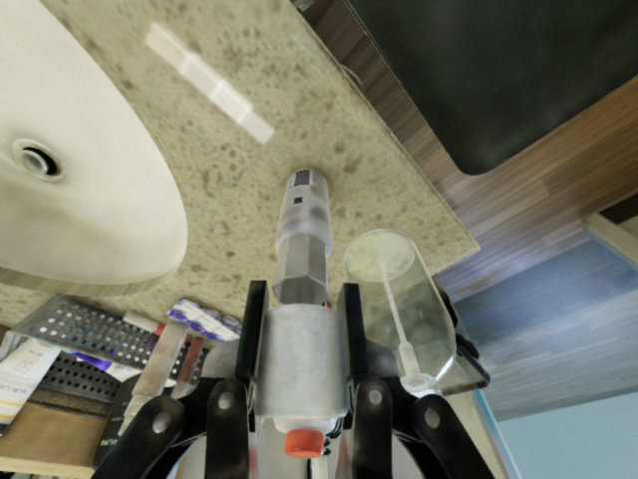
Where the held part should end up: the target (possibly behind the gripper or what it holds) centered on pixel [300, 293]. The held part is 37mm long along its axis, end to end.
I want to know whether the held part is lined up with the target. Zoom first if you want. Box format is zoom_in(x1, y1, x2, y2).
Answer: zoom_in(170, 210, 400, 440)
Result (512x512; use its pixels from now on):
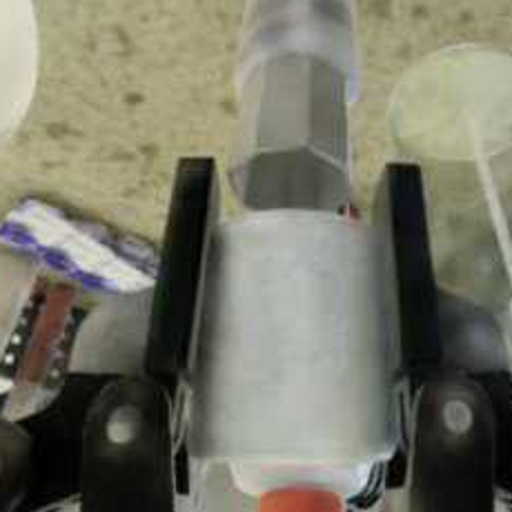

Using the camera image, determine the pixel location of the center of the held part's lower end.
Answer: [296, 239]

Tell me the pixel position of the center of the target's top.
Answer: [291, 186]

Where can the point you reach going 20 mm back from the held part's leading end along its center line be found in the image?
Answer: [292, 348]

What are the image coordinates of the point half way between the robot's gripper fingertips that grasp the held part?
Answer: [298, 178]

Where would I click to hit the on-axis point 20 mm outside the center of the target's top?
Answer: [286, 264]

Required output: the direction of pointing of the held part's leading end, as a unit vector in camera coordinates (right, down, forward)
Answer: [0.00, -0.79, 0.61]

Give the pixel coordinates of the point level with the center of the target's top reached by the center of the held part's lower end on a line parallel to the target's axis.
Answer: [299, 169]

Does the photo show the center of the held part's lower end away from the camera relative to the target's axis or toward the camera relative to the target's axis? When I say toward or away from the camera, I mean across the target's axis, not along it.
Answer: toward

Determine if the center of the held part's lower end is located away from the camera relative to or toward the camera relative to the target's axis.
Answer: toward

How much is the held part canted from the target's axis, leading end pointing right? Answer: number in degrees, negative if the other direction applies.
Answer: -1

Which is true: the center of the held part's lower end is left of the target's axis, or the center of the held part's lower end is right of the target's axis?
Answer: right

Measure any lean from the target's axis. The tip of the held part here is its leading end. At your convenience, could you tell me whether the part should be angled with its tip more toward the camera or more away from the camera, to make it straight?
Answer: Away

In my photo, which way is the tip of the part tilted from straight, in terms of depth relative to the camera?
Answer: Toward the camera

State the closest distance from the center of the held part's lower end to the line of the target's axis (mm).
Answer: 6.7
